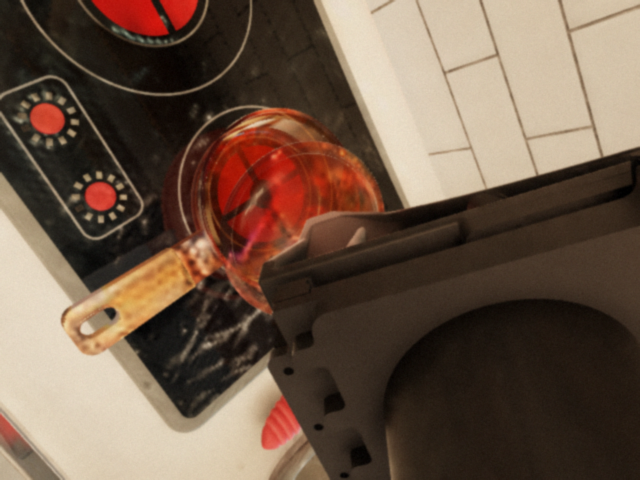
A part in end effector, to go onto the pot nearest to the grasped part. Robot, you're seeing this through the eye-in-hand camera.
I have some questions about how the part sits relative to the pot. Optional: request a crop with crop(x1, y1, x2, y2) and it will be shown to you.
crop(100, 100, 460, 460)
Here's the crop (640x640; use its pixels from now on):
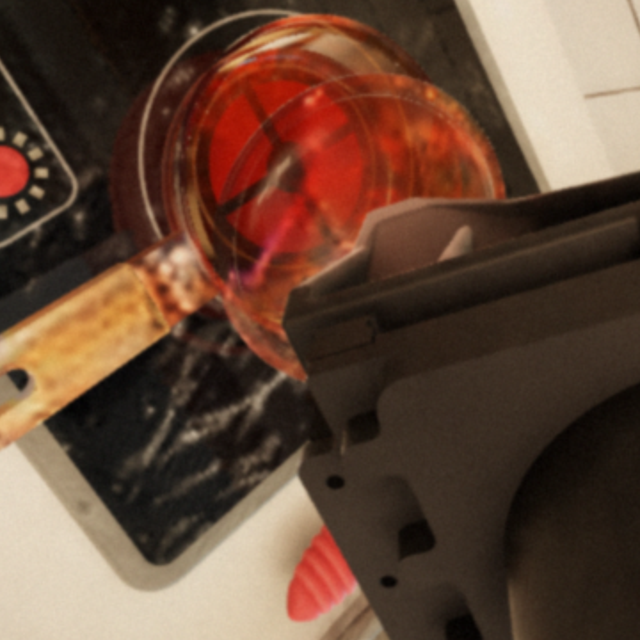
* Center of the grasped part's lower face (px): (369, 235)
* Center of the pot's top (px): (333, 179)
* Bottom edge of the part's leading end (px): (358, 383)
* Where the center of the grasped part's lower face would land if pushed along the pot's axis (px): (340, 234)
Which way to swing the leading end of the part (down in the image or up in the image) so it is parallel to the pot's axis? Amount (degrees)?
Down, 13 degrees
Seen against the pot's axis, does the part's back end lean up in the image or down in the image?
Down
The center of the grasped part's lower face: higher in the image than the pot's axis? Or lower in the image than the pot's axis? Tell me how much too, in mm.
Lower, 15.3 mm
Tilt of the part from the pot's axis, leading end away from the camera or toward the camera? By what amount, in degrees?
Away, 7 degrees
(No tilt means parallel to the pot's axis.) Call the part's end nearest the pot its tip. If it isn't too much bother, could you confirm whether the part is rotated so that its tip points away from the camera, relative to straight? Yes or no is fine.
Yes
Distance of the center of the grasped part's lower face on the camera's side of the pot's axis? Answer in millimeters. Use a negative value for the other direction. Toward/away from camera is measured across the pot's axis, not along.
-1.7
